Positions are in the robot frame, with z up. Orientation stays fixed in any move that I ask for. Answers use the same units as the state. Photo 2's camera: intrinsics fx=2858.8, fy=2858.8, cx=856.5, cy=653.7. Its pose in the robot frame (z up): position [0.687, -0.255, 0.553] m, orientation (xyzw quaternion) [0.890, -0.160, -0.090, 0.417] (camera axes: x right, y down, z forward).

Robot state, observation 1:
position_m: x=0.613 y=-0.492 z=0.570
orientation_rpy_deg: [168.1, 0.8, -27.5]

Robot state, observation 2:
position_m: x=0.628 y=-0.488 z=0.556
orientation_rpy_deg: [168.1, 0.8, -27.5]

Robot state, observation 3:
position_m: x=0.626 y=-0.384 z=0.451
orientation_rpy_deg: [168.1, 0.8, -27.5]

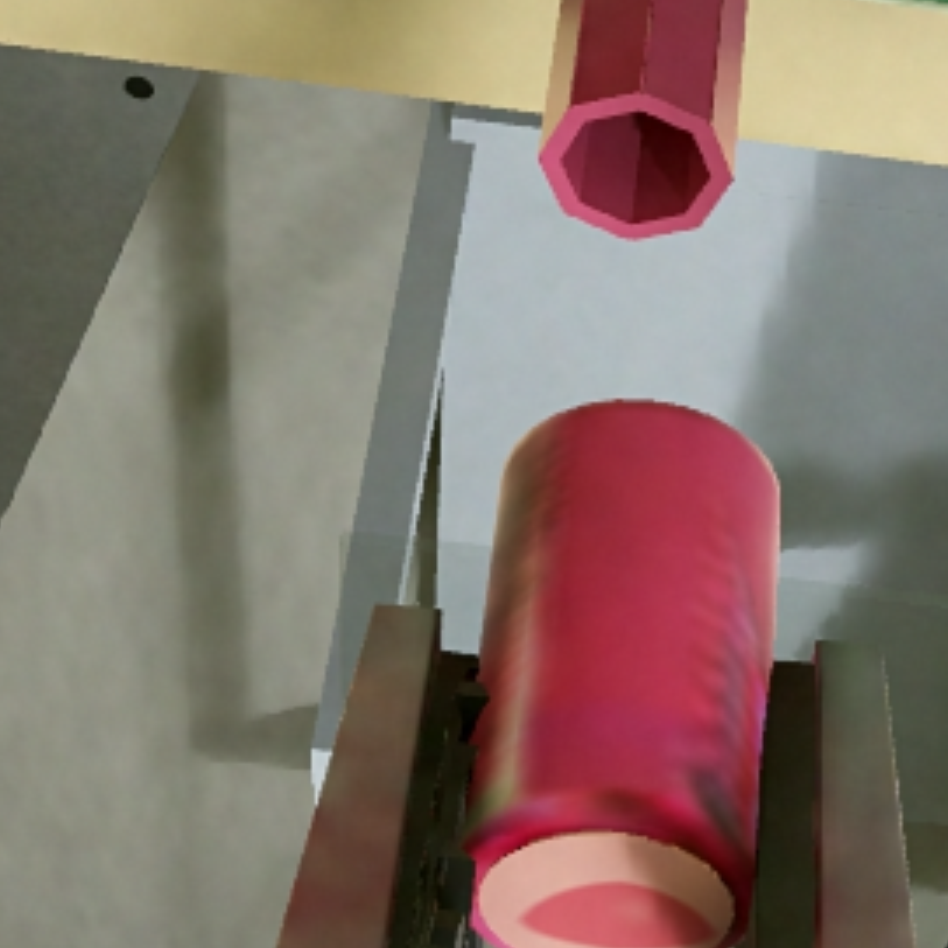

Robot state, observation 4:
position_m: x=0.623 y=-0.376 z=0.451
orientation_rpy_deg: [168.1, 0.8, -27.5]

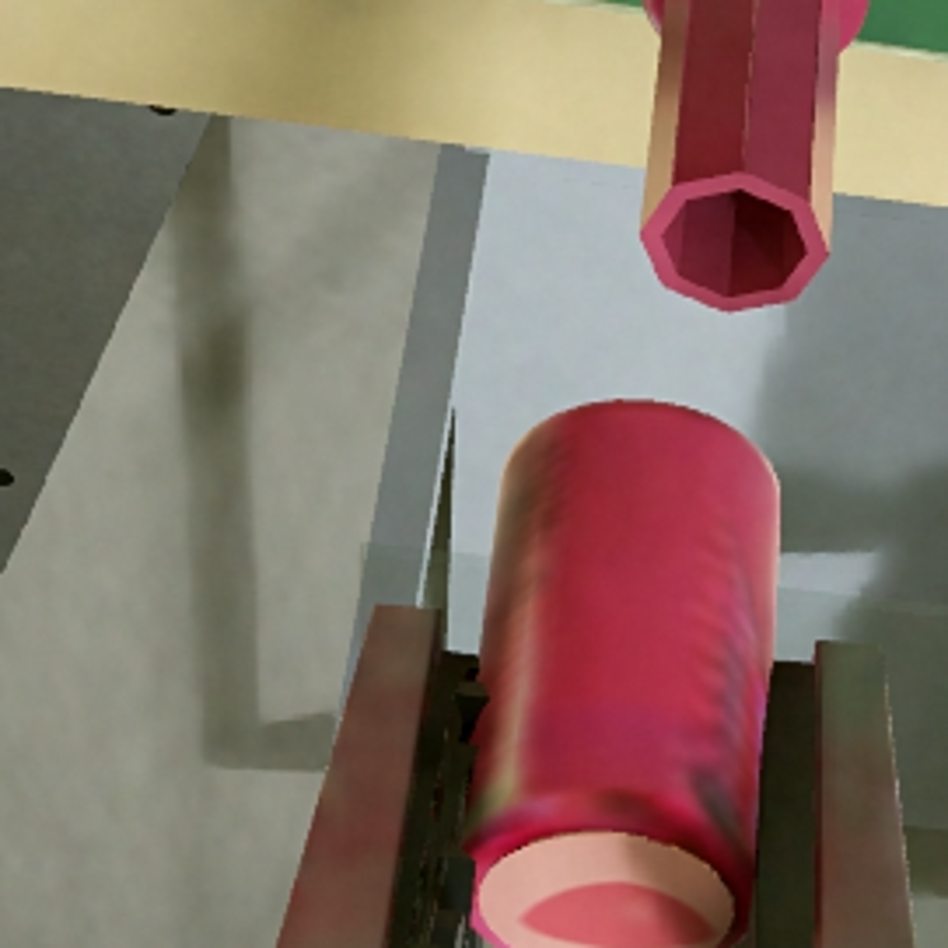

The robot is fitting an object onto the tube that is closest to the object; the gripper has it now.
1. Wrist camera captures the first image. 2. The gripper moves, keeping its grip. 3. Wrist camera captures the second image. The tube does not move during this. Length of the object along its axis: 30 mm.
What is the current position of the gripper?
x=0.623 y=-0.376 z=0.451
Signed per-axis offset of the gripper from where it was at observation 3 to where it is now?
x=-0.003 y=0.008 z=0.000
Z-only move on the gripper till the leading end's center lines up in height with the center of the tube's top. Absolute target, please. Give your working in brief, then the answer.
Now at x=0.623 y=-0.376 z=0.451
Move by x=0.000 y=0.000 z=-0.027
x: 0.623 + 0.000 = 0.623
y: -0.376 + 0.000 = -0.376
z: 0.451 - 0.027 = 0.424
Answer: x=0.623 y=-0.376 z=0.424
